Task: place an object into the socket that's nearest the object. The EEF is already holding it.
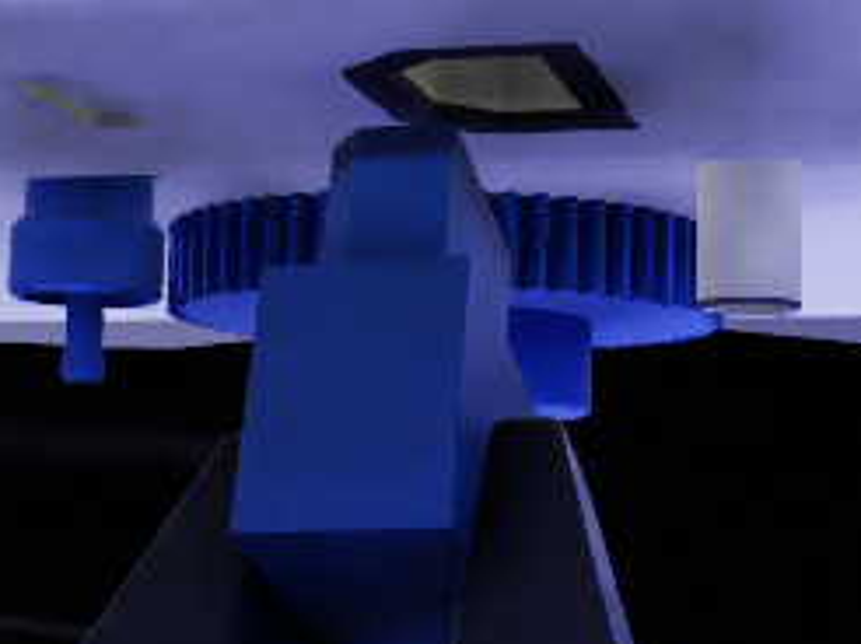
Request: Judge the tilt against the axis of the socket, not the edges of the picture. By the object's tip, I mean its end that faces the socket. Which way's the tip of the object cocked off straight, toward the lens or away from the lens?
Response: Away

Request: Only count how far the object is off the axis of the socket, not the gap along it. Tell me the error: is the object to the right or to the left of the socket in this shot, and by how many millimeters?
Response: To the left, 4 millimeters

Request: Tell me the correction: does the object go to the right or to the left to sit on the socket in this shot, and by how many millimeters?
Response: To the right, 4 millimeters

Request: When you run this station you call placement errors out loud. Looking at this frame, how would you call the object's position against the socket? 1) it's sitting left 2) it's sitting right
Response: 1

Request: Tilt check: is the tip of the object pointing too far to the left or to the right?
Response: right

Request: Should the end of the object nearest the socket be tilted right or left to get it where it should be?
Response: left

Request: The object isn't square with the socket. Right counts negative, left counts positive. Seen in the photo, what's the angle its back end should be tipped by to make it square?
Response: -3°
